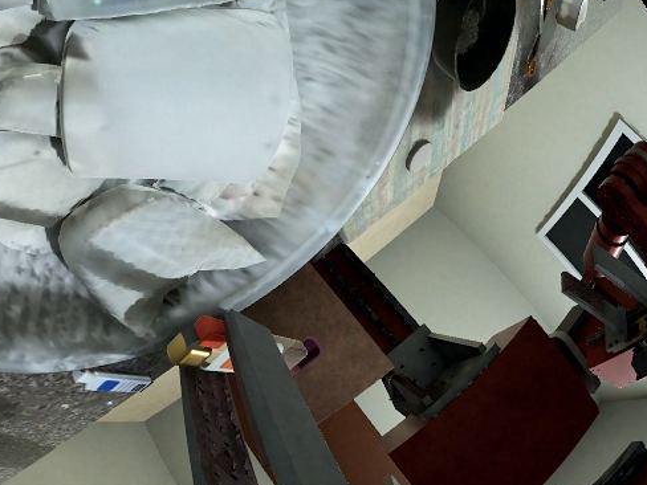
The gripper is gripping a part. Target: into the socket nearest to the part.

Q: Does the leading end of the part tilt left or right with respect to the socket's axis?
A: Right
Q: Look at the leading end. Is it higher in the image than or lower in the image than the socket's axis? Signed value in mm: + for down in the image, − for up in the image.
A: +2.7
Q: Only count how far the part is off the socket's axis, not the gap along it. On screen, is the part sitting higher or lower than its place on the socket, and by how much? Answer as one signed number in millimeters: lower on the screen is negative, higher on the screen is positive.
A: -2.7 mm
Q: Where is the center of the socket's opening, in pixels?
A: (301, 355)
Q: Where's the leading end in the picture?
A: (292, 358)
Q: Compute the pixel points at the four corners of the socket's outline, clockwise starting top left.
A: (281, 358), (310, 336), (322, 352), (292, 374)
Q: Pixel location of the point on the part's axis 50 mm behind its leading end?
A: (227, 348)
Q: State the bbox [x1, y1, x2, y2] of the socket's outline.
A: [281, 336, 322, 374]
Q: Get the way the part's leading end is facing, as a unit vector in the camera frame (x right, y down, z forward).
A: [0.54, 0.32, 0.78]
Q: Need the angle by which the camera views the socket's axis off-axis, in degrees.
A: 15 degrees
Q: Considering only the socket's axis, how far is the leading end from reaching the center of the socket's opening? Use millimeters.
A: Unclear when looking along the axis: roughly 8 to 27 mm. A look from the side would settle it.
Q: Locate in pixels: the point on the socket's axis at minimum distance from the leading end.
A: (292, 353)
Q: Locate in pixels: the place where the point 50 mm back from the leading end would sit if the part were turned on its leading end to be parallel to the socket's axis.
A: (255, 348)
